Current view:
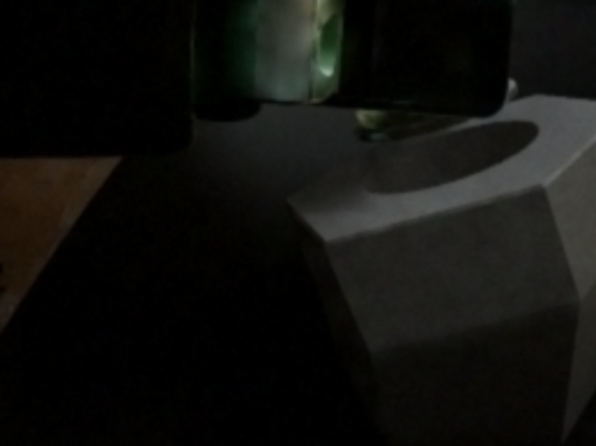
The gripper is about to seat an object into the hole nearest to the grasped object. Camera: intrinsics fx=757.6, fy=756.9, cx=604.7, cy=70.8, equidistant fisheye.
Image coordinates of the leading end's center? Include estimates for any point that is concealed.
(436, 114)
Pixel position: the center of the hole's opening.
(449, 154)
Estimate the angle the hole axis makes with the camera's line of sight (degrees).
75 deg
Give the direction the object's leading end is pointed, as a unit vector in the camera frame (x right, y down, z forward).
[0.23, 0.95, 0.20]
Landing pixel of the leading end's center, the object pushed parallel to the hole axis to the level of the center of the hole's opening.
(448, 150)
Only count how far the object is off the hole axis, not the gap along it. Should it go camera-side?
Yes.
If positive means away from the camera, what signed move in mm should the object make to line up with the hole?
-3 mm
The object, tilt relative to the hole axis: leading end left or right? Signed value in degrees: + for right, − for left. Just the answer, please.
-2
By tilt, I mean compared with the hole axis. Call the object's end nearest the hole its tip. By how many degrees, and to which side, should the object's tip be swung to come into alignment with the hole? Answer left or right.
2 degrees, right
